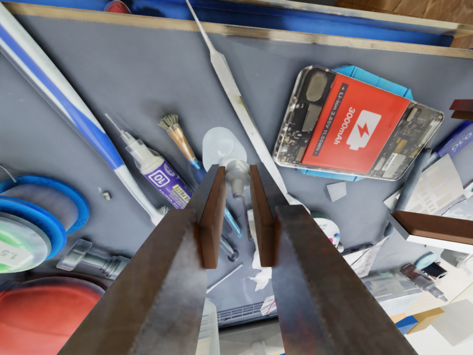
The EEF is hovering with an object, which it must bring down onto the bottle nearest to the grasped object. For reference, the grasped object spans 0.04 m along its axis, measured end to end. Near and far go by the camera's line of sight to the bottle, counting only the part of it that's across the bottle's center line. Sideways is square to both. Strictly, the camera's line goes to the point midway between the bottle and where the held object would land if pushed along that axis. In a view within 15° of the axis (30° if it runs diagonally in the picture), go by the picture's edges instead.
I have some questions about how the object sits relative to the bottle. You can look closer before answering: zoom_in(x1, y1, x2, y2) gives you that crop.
zoom_in(190, 150, 290, 250)
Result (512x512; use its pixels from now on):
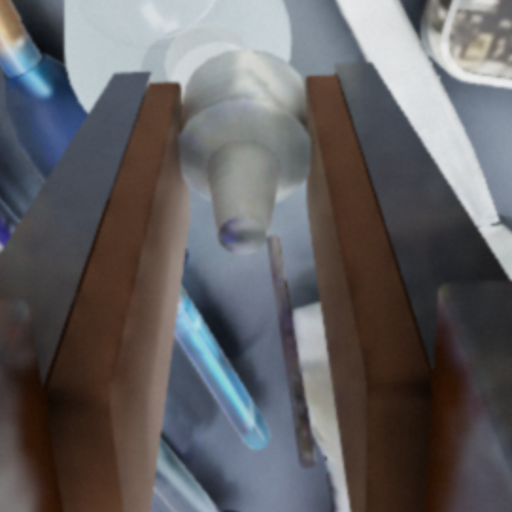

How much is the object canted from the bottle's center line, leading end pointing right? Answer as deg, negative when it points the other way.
15.1

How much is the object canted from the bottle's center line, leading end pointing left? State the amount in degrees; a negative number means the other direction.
-15.1

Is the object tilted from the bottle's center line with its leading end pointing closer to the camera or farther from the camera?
Closer

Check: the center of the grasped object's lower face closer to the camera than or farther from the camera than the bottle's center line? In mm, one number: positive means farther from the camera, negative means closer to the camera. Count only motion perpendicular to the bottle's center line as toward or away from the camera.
1

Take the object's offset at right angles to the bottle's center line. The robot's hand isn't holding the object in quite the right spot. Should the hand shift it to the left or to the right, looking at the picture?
It should shift it to the left.

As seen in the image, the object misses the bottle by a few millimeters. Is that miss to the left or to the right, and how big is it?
To the right, 2 mm

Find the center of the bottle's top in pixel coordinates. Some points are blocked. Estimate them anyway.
(216, 84)

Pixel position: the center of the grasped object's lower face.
(245, 104)

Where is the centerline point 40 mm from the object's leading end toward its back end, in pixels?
(237, 455)

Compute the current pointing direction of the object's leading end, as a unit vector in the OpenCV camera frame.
[0.02, -0.59, 0.81]

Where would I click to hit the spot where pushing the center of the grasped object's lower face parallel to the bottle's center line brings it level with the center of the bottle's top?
(236, 86)
